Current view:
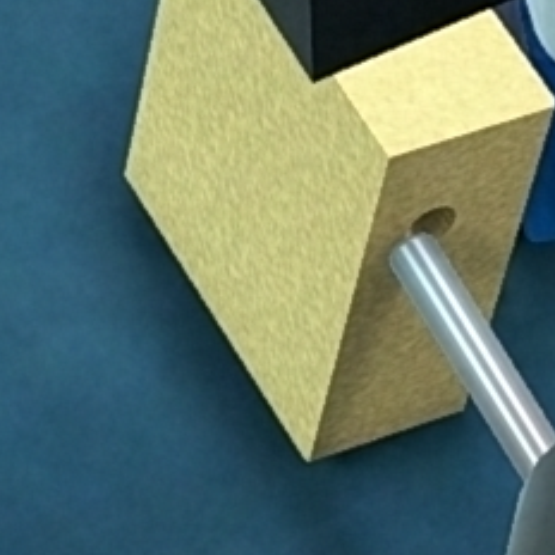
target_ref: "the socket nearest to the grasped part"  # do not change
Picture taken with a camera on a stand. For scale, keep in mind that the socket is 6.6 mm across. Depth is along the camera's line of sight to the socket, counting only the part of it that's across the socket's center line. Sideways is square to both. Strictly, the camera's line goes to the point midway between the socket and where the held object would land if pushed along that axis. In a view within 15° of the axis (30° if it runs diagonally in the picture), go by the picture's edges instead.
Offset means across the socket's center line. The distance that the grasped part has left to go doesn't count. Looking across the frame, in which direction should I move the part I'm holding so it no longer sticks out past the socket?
To the right.

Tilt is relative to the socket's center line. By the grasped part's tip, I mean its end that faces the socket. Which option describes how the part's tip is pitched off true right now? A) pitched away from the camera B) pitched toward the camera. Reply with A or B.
B

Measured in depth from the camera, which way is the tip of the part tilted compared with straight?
Toward the camera

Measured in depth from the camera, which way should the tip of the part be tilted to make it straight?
Away from the camera

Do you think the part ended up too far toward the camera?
Yes

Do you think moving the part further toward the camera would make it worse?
Yes

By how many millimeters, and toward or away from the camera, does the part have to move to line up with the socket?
2 mm away from the camera.

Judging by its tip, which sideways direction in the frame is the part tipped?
Right

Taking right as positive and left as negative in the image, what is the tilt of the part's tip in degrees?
2°
